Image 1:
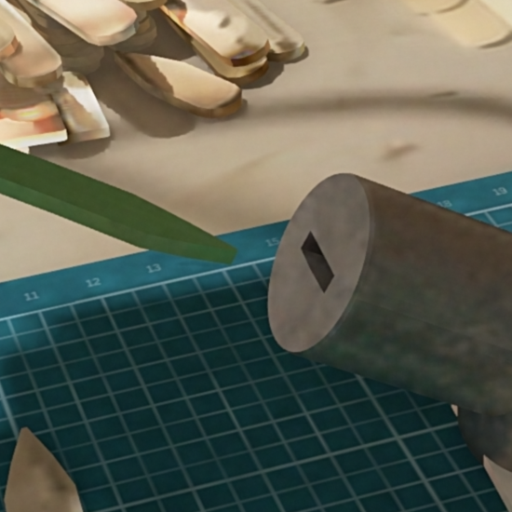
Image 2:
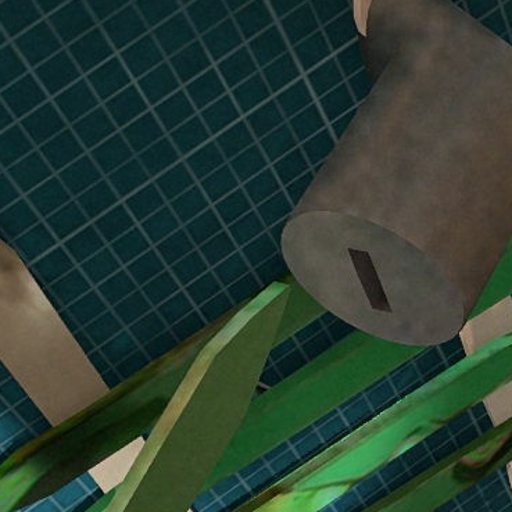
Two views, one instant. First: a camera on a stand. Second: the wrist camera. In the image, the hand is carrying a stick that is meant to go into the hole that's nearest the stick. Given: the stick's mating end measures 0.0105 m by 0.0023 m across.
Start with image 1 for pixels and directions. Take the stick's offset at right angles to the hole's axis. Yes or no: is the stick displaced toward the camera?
No
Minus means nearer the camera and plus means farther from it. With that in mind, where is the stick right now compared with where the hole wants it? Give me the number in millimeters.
+8 mm
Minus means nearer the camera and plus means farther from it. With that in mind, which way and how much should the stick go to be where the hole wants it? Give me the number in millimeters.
-8 mm
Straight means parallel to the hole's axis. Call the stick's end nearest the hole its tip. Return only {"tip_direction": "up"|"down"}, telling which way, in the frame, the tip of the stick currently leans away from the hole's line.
{"tip_direction": "down"}
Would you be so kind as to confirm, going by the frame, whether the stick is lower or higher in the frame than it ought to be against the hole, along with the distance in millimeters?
Lower, 3 mm
